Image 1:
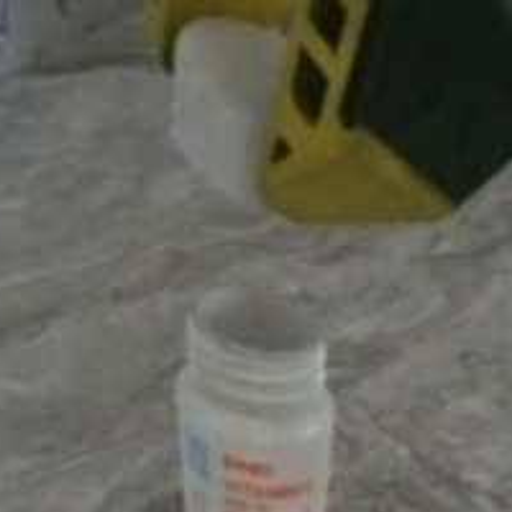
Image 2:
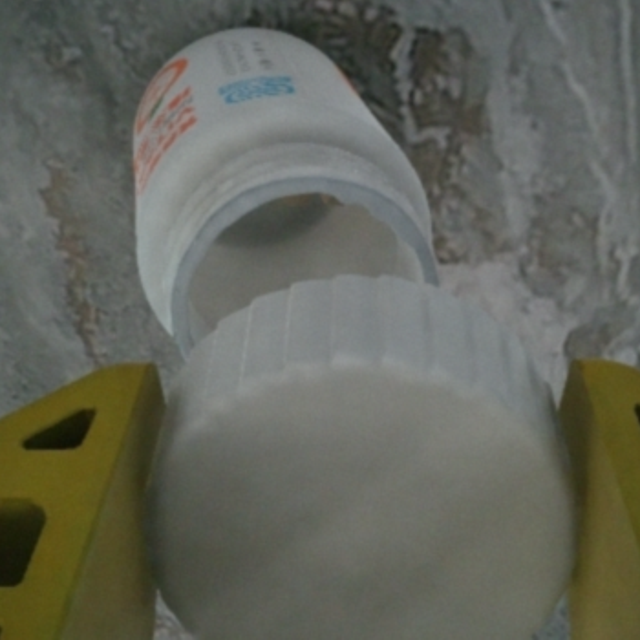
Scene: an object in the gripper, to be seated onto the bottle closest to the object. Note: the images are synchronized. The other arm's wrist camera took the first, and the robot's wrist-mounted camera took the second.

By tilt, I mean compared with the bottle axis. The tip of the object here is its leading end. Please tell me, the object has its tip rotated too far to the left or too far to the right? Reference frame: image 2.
Too far to the right.

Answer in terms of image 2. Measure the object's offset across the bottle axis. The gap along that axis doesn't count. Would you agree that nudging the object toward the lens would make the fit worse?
No

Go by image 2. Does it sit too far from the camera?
Yes.

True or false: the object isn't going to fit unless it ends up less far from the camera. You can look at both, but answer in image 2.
True
